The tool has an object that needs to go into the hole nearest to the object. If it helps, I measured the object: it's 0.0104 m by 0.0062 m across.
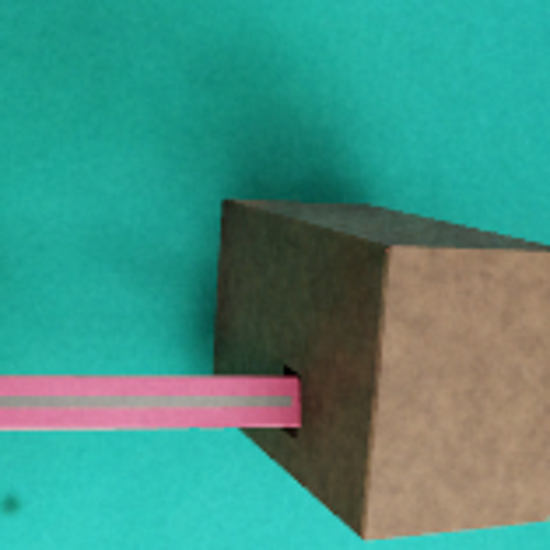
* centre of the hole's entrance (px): (290, 402)
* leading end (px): (295, 401)
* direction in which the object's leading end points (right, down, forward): [0.93, 0.01, 0.37]
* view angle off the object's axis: 69°
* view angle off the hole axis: 69°
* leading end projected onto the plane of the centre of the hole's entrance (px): (299, 401)

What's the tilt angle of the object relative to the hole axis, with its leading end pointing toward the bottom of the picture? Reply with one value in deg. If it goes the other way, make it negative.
1

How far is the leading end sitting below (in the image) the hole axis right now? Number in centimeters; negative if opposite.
-0.01

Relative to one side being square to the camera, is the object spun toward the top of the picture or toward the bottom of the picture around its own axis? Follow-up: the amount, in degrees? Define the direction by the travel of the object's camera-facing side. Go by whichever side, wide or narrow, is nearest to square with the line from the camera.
Unclear from this view: somewhere between 27° up and 7° down. A closer look or another angle would help.

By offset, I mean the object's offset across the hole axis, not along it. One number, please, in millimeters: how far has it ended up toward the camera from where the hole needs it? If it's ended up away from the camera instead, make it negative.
+5.3 mm

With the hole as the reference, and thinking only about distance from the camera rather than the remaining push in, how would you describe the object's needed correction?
Further from the camera

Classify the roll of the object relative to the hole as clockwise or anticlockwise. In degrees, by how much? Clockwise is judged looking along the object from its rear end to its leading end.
Hard to tell from this view: somewhere between 12° anticlockwise and 45° anticlockwise. I'd look again from closer, or from another side.
